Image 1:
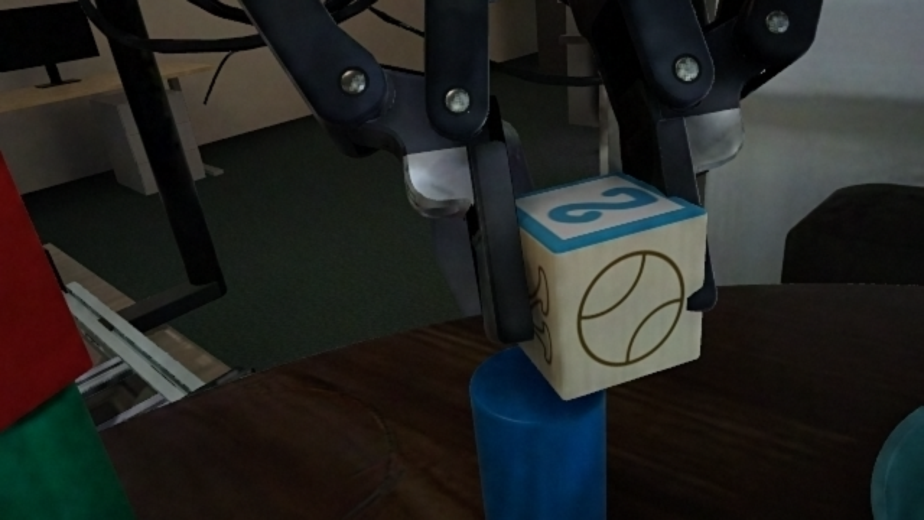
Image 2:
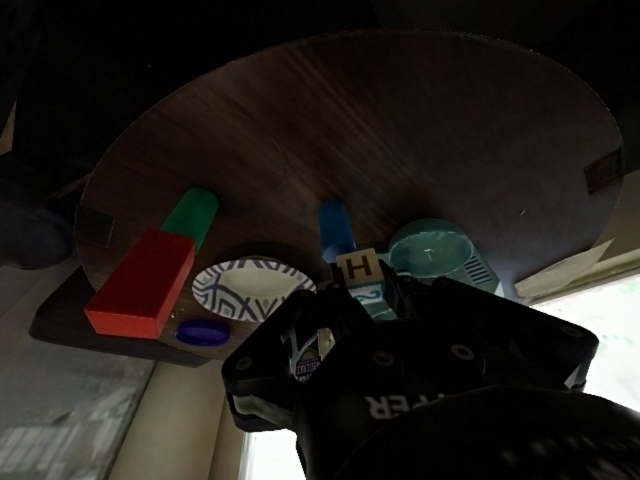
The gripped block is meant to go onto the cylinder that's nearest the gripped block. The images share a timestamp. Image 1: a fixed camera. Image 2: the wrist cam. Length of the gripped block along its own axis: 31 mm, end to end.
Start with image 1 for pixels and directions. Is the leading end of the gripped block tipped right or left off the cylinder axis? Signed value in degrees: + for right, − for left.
0
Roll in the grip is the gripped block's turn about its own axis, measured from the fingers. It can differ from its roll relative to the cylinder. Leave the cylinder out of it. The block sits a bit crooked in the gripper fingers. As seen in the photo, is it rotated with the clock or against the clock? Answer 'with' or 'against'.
against
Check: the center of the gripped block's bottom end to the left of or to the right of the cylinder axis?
right
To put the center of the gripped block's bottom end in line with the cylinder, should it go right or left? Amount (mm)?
12.9 mm left
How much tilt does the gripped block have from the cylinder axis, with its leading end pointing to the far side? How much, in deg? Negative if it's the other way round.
-1
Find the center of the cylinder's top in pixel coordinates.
(536, 379)
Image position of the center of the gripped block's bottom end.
(596, 343)
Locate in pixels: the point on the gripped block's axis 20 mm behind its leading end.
(594, 257)
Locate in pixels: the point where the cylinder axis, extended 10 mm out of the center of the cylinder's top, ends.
(533, 340)
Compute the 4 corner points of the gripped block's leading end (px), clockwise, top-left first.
(502, 329), (621, 296), (704, 359), (563, 405)
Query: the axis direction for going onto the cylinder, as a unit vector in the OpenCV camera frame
[0.11, 0.89, 0.44]
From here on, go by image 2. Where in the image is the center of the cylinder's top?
(339, 254)
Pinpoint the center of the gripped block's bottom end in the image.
(356, 262)
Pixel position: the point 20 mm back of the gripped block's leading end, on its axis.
(361, 283)
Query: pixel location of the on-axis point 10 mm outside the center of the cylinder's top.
(341, 263)
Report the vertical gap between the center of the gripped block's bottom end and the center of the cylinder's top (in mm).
8.2
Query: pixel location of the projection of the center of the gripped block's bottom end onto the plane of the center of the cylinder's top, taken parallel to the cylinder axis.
(354, 254)
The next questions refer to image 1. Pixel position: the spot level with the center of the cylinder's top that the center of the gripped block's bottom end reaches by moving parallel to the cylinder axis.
(596, 375)
